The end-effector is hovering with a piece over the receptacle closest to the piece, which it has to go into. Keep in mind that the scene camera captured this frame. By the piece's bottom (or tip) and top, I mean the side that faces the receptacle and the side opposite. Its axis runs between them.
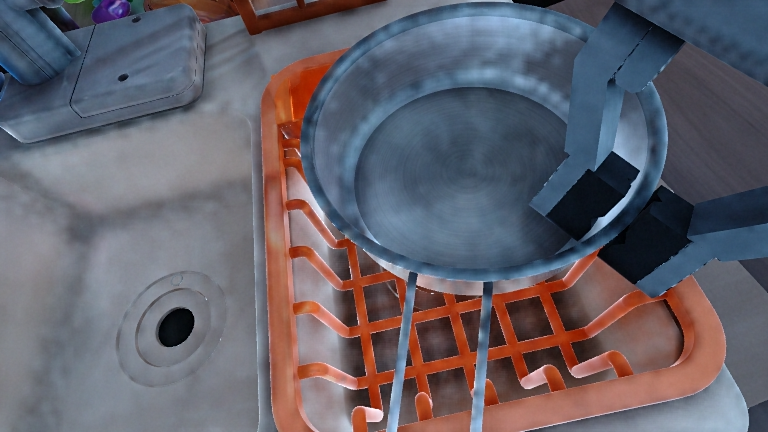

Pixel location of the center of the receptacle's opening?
(433, 178)
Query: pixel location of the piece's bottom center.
(467, 172)
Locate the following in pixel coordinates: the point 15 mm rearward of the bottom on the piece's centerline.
(468, 144)
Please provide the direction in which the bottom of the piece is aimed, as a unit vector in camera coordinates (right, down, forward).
[0.15, 0.48, 0.87]
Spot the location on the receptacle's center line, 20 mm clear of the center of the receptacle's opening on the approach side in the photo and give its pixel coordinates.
(431, 141)
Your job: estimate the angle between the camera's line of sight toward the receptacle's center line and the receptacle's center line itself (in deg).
34
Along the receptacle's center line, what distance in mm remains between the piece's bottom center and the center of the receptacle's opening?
3.0 mm
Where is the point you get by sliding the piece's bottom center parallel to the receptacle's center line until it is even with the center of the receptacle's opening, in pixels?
(466, 177)
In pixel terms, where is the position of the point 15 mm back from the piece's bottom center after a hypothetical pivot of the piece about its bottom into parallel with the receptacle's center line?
(468, 143)
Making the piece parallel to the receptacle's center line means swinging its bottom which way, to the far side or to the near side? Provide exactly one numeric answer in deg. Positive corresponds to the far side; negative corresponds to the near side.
-1
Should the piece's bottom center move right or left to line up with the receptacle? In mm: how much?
11.4 mm left
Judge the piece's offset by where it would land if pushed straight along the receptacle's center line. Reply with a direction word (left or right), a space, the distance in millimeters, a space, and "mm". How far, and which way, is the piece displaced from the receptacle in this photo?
right 11.4 mm
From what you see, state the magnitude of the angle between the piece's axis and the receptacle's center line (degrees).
1
